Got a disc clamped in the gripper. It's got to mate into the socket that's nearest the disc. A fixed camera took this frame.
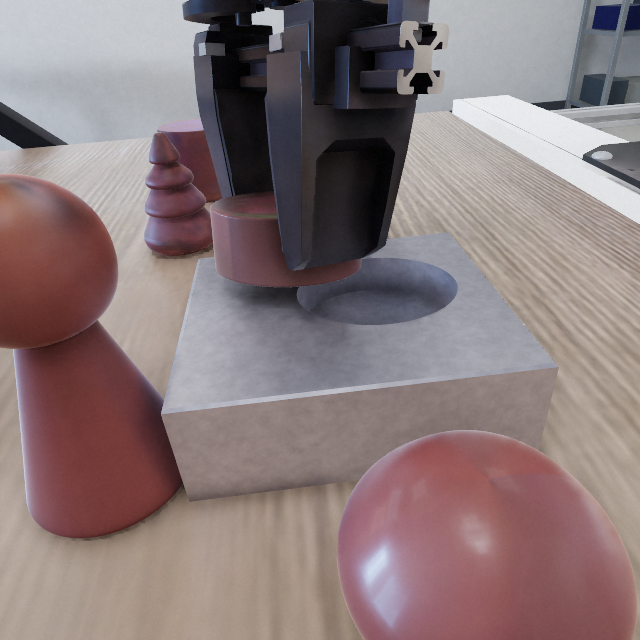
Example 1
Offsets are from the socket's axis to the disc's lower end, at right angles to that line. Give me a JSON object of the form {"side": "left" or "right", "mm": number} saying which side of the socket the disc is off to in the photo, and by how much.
{"side": "left", "mm": 23.7}
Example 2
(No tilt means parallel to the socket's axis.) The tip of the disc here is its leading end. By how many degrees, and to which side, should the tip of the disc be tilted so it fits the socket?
3° to the right
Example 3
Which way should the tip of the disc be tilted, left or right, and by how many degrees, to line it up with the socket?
Right, 3 degrees
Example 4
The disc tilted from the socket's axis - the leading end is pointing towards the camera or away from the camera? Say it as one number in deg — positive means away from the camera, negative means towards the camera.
-7
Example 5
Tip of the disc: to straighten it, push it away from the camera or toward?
Away
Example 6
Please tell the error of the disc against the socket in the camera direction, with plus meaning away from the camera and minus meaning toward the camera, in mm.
+8.3 mm
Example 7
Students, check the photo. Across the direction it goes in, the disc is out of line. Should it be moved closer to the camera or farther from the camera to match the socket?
Closer
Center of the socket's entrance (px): (376, 287)
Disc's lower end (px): (289, 267)
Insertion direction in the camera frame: [0.07, 0.84, 0.54]
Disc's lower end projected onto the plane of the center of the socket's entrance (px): (290, 278)
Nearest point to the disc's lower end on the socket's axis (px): (376, 275)
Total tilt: 8 degrees
